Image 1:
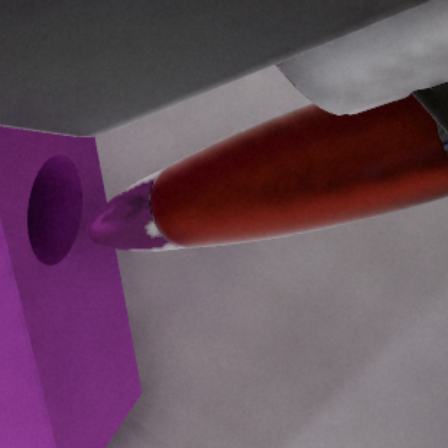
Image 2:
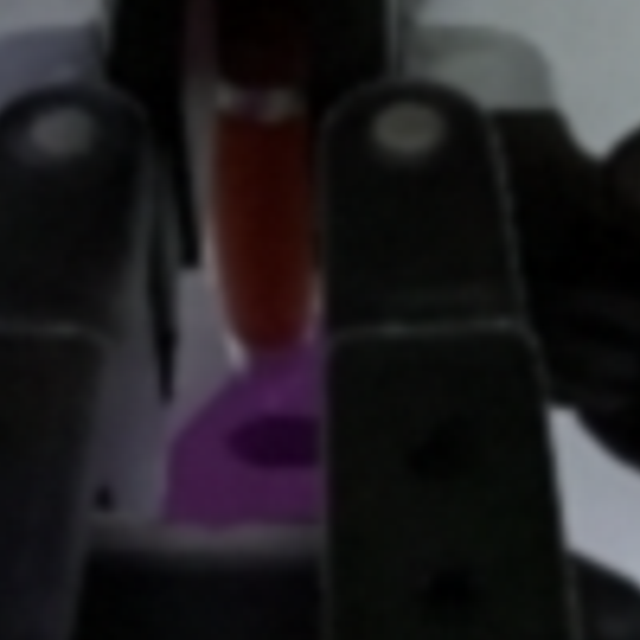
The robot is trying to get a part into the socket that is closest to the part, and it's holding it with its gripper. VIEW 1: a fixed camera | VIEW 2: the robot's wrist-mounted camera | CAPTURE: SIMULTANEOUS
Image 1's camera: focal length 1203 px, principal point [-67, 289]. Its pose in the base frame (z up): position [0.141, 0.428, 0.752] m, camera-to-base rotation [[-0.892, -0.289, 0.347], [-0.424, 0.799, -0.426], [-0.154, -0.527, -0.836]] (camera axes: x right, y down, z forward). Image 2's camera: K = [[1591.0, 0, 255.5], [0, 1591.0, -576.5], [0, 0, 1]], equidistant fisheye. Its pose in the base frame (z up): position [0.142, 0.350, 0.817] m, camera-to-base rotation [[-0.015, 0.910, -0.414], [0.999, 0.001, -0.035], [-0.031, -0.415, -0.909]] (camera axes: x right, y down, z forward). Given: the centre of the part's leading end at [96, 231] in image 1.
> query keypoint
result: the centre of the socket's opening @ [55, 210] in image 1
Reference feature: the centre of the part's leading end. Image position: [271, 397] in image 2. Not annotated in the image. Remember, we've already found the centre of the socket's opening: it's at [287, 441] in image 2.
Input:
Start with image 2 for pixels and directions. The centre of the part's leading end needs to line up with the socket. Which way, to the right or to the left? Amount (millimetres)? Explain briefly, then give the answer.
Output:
Leading end at [271, 397], socket at [287, 441]
Gap along the axis ≈ 2.9 mm
Pushed straight in, it lands at [271, 417]
Its miss has a component of 16.2 px to the left
Scale that way ≈ 8.65 px/mm
Offset = 16.2 / 8.65 = 1.9 mm
=> right, 1.9 mm
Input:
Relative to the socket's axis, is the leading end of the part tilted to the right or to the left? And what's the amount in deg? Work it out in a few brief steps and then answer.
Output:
Leading end at [271, 397]
50 mm back along its center line: [269, 101]
If it were straight, that would be at [274, 0]
The difference has a component of 3.1 px to the left
At about 9.54 px/mm, that's 3.1 / 9.54 = 0.3 mm
Its rear end leans asin(0.3 / 50) = 0° that way
=> 0°
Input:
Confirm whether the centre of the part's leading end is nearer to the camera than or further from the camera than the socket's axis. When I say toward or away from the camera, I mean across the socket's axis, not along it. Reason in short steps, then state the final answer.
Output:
Image 2: leading end at [271, 397], socket at [287, 441]
Image 1: leading end at [96, 231], socket at [55, 210]
Let g be the gap along the axis, d the offset away from image 2's camera, and s the offset to the right in image 2
s ≈ -1.9 mm
In image 2 it looks 5.5 mm out along the axis: 0.88 g + 0.47 d = 5.5
In image 1 it looks 2.1 mm across the axis (down is positive): 0.58 d + 0.82 s = 2.1
Solving: g = 2.9 mm, d = 6.3 mm
=> further
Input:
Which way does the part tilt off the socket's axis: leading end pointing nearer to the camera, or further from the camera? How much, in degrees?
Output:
further, 27°
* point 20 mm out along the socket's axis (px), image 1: [205, 227]
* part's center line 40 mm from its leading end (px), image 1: [354, 157]
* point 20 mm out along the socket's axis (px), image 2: [288, 289]
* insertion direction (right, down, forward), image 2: [-0.01, 0.99, -0.15]
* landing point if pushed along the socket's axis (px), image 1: [76, 228]
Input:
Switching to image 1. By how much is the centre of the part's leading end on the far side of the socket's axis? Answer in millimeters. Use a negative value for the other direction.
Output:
+6.2
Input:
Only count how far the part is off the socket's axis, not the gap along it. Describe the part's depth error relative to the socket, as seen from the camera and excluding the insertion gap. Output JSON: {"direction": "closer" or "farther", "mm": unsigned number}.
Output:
{"direction": "farther", "mm": 6.2}
